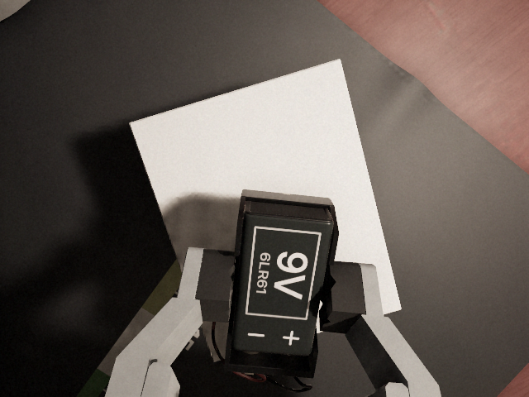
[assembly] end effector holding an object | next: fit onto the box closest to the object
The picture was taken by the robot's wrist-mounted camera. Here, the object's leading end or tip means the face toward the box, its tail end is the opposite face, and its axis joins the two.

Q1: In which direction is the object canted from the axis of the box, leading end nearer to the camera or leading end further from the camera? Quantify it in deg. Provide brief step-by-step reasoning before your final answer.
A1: If it were straight, the object would be seen about 21° from end-on
It's seen about 28° from end-on
Its tail end leans 28 - 21 = 7° further from the camera, so its leading end points nearer to the camera
=> 7 deg nearer
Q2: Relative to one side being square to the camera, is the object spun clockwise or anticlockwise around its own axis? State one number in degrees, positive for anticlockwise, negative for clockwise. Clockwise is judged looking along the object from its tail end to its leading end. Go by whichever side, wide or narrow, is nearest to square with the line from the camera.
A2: -10
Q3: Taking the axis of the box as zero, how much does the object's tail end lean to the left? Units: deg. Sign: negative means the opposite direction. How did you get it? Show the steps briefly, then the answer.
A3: Leading end at (276, 267)
20 mm back along its center line: (278, 300)
If it were straight, that would be at (280, 292)
The difference has a component of 2.6 px to the left
At about 3.37 px/mm, that's 2.6 / 3.37 = 0.8 mm
Its tail end leans asin(0.8 / 20) = 2° that way, so its leading end points to the right
=> 2
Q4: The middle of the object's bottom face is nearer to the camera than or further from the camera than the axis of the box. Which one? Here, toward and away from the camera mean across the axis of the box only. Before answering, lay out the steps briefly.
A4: Leading end at (276, 267), box at (272, 221)
Gap along the axis ≈ 22.6 mm
Pushed straight on, it lands at (273, 248)
Its miss has a component of 26.3 px further from the camera
Scale that way ≈ 2.37 px/mm
Offset = 26.3 / 2.37 = 11.1 mm
=> Further
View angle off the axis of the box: 14 deg
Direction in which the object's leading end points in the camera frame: [0.00, -0.30, 0.95]
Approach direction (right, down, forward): [-0.02, -0.17, 0.98]
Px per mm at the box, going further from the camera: 2.4
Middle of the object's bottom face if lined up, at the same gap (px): (275, 237)
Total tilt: 8 deg
